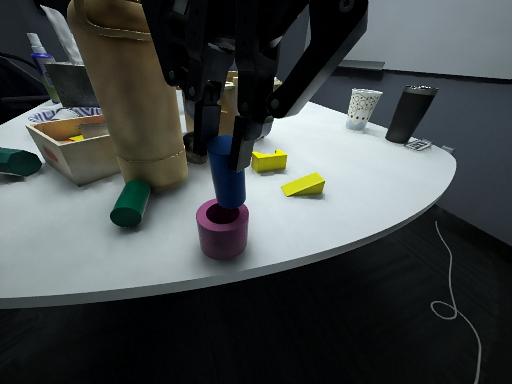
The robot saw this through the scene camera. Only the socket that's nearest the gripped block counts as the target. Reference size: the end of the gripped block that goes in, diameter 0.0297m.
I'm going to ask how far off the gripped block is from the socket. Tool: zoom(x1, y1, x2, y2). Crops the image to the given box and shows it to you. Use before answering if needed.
zoom(140, 100, 280, 240)
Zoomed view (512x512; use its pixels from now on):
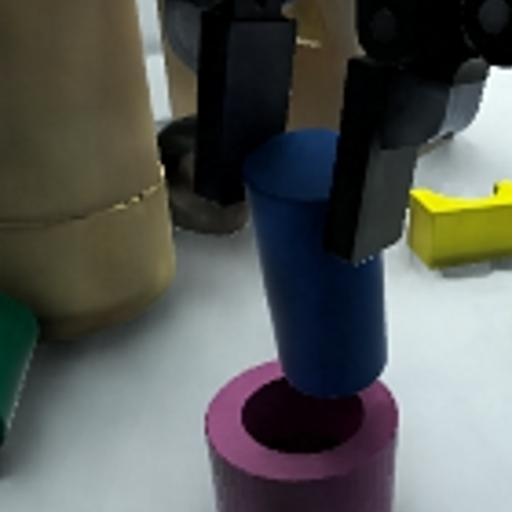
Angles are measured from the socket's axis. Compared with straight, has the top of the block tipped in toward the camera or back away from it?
It has tipped 10 degrees in toward the camera.
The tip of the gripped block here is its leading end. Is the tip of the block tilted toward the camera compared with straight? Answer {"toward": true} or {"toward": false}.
{"toward": false}
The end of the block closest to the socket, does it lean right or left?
It leans right.
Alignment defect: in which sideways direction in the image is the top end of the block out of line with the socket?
Left
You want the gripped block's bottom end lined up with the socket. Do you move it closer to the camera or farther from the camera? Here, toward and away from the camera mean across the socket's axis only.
Closer
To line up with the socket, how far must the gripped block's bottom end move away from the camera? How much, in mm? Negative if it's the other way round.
-6
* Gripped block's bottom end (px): [334, 358]
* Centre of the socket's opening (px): [303, 411]
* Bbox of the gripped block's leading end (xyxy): [280, 321, 387, 400]
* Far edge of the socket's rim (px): [303, 374]
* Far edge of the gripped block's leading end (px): [332, 321]
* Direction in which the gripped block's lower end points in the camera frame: [-0.02, 0.70, 0.71]
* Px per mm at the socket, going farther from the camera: 2.4
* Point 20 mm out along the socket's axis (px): [301, 353]
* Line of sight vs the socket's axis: 49°
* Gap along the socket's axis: 14 mm
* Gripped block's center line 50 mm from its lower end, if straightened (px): [333, 186]
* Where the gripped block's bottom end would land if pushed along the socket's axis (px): [334, 397]
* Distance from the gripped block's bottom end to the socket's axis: 10 mm
